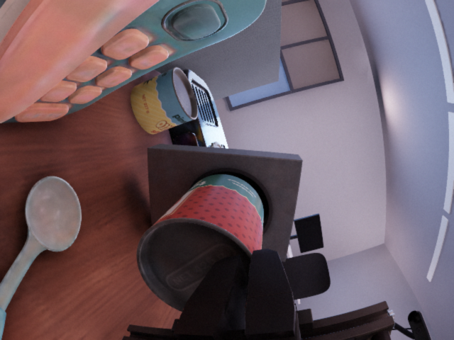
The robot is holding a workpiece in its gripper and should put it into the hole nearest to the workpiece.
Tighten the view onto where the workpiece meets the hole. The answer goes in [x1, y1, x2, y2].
[130, 120, 300, 290]
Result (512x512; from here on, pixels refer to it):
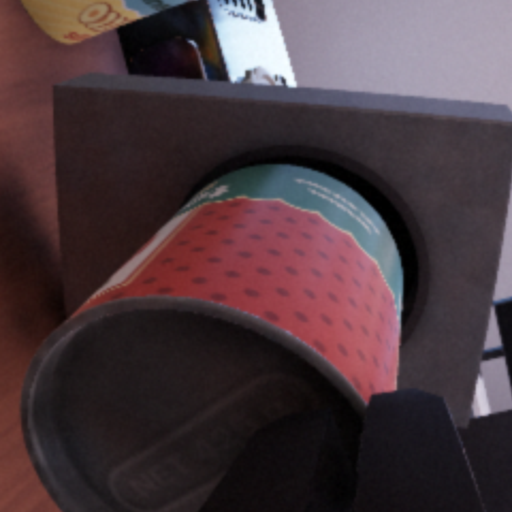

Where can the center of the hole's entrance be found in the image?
[294, 275]

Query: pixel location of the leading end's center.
[281, 280]

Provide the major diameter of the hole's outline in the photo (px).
244

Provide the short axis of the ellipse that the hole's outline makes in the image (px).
218

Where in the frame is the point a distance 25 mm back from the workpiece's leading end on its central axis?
[262, 322]

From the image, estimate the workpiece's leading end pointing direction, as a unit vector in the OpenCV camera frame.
[0.17, -0.23, 0.96]

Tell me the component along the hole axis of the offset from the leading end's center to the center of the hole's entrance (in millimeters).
5

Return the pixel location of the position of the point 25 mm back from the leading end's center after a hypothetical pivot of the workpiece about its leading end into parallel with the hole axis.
[263, 324]

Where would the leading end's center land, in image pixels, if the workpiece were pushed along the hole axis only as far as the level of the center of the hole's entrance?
[284, 272]
